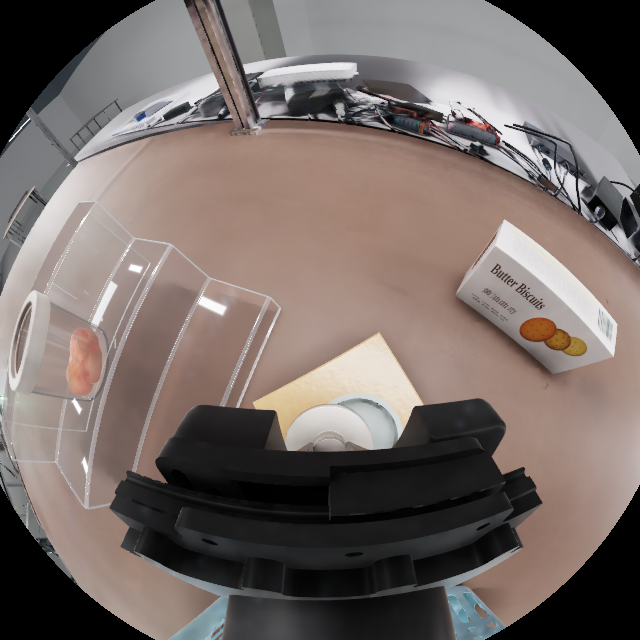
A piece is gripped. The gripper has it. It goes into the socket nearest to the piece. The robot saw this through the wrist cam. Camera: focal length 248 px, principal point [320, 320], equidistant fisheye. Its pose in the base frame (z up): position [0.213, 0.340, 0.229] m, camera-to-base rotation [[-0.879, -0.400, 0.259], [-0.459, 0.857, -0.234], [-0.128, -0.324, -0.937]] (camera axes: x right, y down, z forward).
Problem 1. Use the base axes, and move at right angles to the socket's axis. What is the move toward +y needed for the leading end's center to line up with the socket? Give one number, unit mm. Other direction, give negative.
-11.2
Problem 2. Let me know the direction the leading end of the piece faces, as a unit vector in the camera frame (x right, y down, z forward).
[0.01, 0.34, 0.94]
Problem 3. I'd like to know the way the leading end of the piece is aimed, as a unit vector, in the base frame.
[0.10, 0.07, -0.99]
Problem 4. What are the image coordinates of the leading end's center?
[328, 446]
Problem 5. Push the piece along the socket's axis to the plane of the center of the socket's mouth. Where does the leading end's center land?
[331, 441]
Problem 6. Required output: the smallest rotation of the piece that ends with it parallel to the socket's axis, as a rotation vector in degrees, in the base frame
[-4, 6, 0]
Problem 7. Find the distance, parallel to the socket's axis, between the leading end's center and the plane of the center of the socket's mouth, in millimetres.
Can't tell exactly from nearly end-on: roughly 13 to 34 mm. A side view would settle it.
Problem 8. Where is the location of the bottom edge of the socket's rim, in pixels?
[357, 476]
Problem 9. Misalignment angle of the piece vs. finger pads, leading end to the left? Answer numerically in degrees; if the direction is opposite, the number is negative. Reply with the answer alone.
0
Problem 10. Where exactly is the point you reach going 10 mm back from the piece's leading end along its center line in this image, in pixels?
[329, 449]
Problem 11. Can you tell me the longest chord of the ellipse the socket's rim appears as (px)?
82
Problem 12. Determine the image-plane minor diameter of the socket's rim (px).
77
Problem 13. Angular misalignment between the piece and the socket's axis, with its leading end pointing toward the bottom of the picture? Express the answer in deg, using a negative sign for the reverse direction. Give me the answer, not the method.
1
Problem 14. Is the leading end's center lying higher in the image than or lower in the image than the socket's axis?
Lower
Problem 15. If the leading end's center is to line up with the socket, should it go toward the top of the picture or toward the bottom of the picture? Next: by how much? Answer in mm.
2.2 mm up
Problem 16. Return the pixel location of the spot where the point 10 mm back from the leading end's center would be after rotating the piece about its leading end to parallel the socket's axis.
[327, 449]
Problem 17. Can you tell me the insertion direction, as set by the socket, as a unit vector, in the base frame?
[0.00, 0.00, -1.00]
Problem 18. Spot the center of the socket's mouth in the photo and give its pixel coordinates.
[357, 438]
